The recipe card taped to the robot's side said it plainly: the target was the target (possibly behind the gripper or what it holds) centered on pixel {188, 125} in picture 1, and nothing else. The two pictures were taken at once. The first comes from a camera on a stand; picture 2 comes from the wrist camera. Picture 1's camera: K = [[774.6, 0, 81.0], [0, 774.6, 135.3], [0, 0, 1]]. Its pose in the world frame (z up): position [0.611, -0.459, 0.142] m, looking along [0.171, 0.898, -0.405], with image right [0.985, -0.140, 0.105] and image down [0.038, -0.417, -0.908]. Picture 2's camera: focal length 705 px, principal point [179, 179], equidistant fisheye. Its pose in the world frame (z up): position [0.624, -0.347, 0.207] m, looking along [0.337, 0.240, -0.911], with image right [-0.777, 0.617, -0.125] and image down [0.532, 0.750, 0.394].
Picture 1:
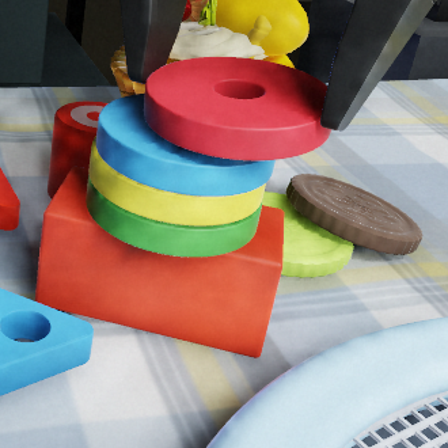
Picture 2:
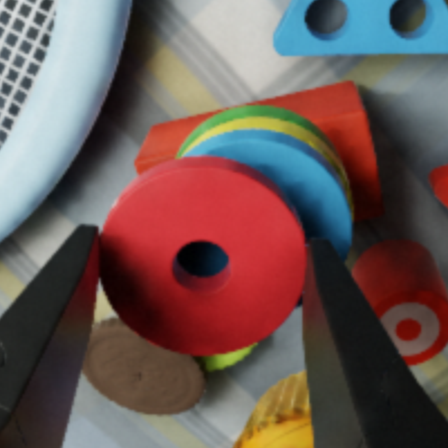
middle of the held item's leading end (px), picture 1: [235, 118]
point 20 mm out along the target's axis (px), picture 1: [202, 46]
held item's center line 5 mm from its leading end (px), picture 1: [237, 99]
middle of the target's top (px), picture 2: [252, 234]
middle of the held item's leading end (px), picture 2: [203, 251]
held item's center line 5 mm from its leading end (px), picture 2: [202, 261]
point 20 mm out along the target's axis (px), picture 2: [249, 282]
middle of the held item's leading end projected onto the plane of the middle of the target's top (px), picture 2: [204, 243]
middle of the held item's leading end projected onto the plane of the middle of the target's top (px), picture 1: [232, 133]
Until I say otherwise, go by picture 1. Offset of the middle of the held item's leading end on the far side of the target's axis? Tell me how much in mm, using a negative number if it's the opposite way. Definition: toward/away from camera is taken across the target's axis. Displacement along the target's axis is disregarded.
-0.5
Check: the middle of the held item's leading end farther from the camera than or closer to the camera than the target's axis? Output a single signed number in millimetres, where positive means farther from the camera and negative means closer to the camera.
-0.5
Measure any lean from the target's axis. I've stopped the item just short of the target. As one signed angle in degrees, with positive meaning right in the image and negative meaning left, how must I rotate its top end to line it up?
4°
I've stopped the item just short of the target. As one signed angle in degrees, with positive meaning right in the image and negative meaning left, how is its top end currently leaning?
-4°
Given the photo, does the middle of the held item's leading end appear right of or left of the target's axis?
right
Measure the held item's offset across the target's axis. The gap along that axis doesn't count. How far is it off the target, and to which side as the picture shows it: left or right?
10.7 mm to the right
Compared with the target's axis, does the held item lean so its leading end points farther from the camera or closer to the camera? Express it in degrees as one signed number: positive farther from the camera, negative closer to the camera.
3
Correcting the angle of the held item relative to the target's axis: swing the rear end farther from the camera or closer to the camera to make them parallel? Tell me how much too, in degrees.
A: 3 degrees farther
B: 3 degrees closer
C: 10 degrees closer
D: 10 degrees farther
A
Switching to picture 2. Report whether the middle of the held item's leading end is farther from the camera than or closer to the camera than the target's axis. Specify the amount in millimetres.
farther, 3.6 mm
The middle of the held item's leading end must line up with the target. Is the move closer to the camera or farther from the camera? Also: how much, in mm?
closer, 3.6 mm
